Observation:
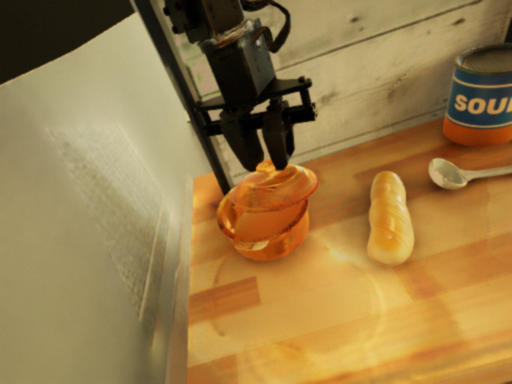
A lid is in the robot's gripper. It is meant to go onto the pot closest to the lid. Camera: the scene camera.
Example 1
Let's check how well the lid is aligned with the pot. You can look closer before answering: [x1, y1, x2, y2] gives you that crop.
[190, 90, 390, 290]
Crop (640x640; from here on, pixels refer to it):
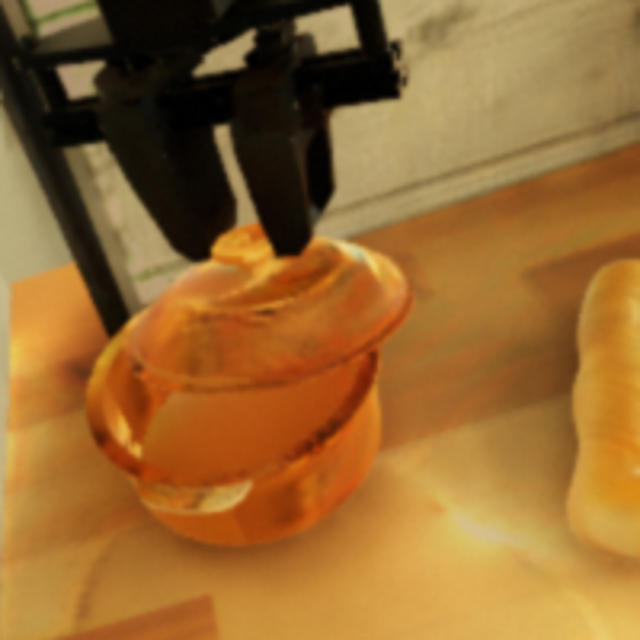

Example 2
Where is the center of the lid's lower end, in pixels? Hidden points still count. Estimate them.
(267, 314)

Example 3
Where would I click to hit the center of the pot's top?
(228, 365)

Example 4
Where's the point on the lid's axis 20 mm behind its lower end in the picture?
(251, 251)

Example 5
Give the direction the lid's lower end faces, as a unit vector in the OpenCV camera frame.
[0.26, 0.86, 0.44]

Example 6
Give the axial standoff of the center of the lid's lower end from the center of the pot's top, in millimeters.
13.4 mm

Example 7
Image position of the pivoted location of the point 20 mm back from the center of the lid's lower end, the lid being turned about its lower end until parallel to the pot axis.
(250, 260)

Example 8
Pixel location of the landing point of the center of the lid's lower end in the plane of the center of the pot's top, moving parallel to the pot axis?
(277, 347)

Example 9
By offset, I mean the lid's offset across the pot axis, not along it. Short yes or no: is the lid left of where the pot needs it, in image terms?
No

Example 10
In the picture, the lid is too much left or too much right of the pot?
Too much right

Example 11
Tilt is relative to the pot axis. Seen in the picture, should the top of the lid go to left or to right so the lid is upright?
left

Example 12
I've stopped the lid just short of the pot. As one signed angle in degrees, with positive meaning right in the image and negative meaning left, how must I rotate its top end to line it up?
-3°

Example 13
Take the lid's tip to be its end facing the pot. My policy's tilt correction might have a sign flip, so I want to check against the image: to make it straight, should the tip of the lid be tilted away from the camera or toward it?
The tip should be tilted away from the camera.

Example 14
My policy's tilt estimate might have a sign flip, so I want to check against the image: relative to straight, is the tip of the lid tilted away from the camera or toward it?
The tip is tilted toward the camera.
